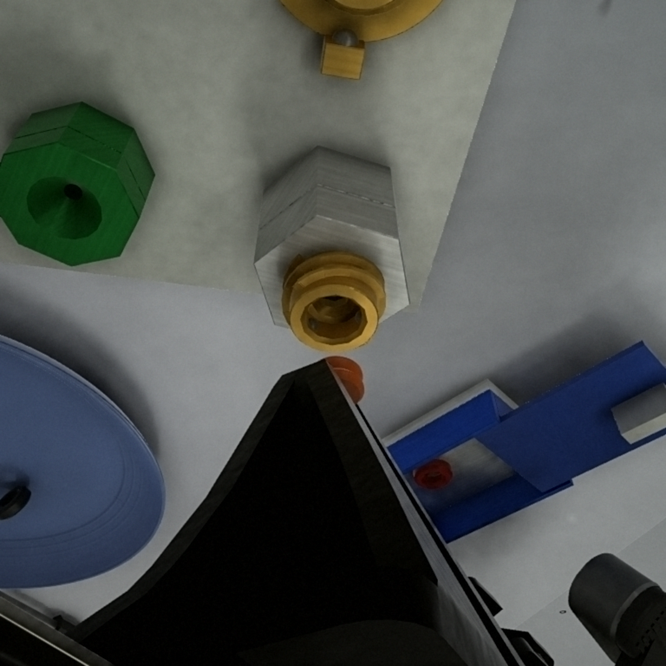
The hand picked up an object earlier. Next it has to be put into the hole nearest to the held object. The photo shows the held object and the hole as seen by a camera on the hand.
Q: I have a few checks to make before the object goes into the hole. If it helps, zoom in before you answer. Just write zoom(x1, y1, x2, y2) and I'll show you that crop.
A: zoom(240, 260, 400, 420)
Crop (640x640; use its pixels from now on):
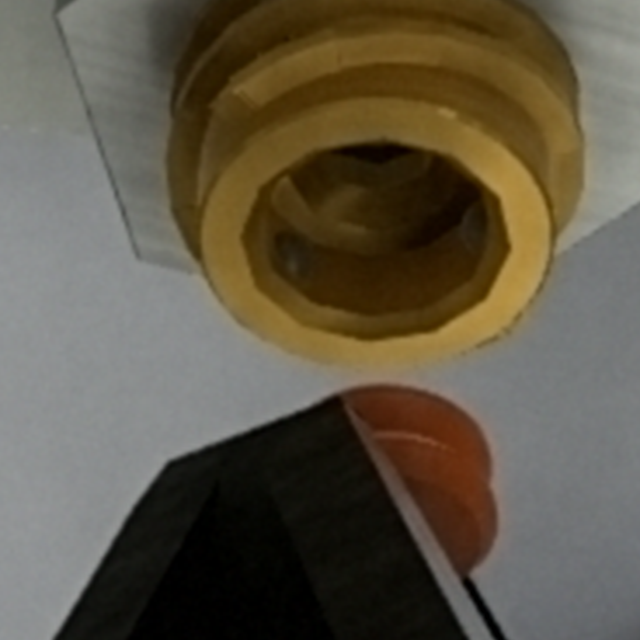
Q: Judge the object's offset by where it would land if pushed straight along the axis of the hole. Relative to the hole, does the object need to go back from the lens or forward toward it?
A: Forward toward the lens, 5 mm.
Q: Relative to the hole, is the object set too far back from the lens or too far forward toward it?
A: Too far back from the lens, 5 mm.
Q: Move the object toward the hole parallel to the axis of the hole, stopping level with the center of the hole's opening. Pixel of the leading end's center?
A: (377, 308)
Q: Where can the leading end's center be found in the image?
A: (378, 451)
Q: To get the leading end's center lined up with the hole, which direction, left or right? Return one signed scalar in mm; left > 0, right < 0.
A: 0
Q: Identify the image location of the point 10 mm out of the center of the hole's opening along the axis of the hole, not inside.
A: (377, 366)
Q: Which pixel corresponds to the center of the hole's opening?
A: (376, 242)
